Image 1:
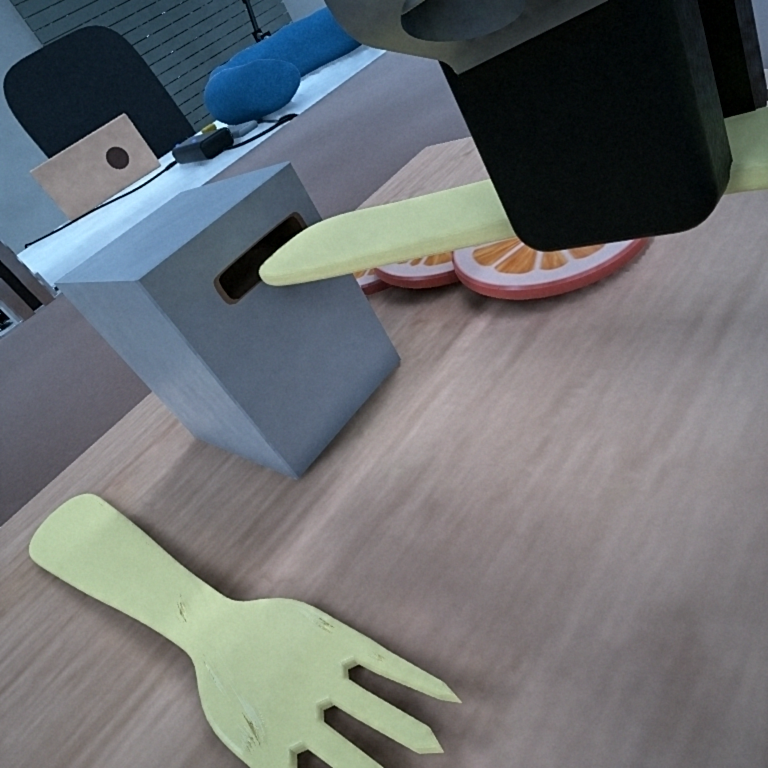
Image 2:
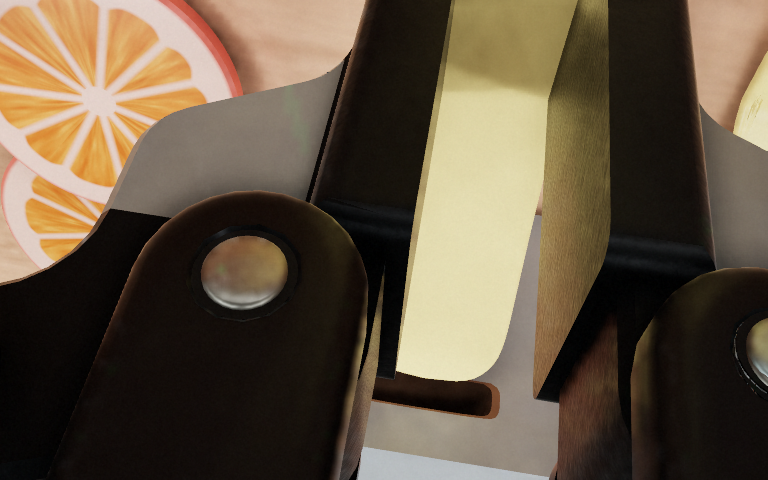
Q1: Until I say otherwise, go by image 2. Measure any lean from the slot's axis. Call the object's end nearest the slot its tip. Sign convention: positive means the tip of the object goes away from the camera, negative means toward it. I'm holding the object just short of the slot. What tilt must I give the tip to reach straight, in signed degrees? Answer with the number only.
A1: -5.1
